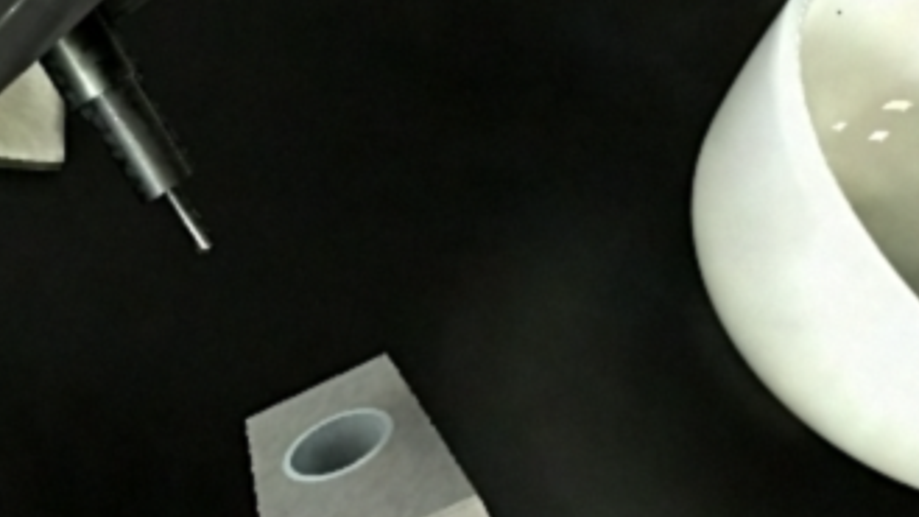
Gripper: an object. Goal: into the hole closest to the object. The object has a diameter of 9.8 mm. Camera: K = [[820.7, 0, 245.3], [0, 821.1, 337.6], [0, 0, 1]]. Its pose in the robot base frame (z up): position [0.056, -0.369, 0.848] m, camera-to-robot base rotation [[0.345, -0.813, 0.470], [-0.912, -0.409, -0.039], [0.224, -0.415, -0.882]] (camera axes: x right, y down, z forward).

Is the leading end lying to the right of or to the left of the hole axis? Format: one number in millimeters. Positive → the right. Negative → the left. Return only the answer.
-3.2
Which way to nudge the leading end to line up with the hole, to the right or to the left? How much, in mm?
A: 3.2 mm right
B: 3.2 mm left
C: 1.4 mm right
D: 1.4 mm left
A
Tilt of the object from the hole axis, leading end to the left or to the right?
right
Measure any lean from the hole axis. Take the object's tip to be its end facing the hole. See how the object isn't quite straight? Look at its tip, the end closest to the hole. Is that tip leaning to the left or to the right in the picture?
Right
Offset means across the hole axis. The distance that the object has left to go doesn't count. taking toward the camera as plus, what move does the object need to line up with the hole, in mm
+8.3 mm
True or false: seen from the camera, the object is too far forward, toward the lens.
False
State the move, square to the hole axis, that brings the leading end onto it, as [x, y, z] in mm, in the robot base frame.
[-3.2, -3.6, 7.4]
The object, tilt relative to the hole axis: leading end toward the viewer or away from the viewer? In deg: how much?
4 degrees toward
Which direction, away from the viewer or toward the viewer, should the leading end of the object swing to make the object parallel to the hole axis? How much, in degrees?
4 degrees away
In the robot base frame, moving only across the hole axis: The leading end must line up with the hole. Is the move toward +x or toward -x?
-x
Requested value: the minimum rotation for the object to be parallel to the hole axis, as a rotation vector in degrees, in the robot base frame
[6, -2, -2]
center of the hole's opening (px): [337, 443]
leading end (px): [210, 253]
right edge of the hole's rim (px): [383, 420]
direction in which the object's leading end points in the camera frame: [0.52, 0.82, 0.24]
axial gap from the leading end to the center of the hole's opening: 26.5 mm
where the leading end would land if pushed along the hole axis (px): [301, 428]
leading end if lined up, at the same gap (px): [241, 254]
